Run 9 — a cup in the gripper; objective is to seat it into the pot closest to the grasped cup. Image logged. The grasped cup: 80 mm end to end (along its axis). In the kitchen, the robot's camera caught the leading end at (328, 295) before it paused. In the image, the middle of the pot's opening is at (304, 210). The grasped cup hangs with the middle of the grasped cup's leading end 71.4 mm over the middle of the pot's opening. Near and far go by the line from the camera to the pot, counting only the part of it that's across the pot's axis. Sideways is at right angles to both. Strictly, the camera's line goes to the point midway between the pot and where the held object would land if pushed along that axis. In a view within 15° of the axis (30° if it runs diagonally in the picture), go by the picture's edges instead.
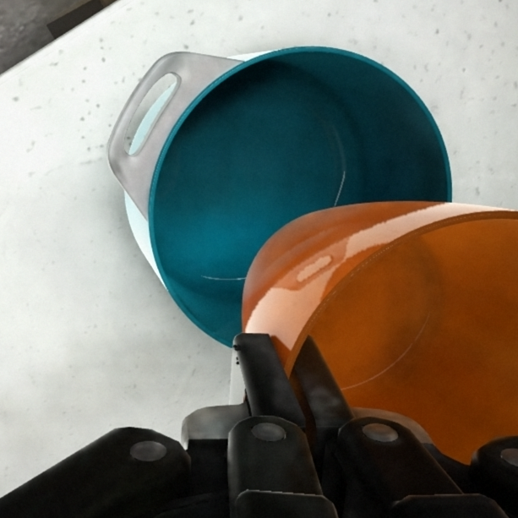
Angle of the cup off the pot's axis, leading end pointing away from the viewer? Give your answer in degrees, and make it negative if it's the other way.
1

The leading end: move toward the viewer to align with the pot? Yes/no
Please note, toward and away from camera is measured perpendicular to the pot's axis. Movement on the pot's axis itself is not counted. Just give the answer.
no

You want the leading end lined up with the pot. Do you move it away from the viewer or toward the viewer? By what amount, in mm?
away, 11.4 mm

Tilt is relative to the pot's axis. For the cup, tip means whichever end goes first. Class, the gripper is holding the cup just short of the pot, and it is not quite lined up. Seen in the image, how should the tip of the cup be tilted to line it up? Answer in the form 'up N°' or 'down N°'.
down 2°

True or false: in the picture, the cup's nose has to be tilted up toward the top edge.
False

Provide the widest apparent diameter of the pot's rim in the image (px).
311 px

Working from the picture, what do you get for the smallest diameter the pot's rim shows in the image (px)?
285 px

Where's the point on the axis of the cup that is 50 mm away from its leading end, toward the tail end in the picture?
(407, 360)

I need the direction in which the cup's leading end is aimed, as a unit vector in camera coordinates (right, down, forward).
[-0.13, -0.26, 0.96]

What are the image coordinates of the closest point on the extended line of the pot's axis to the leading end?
(397, 253)

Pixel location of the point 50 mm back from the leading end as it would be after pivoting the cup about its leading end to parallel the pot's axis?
(415, 355)

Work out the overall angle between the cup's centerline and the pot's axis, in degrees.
3°
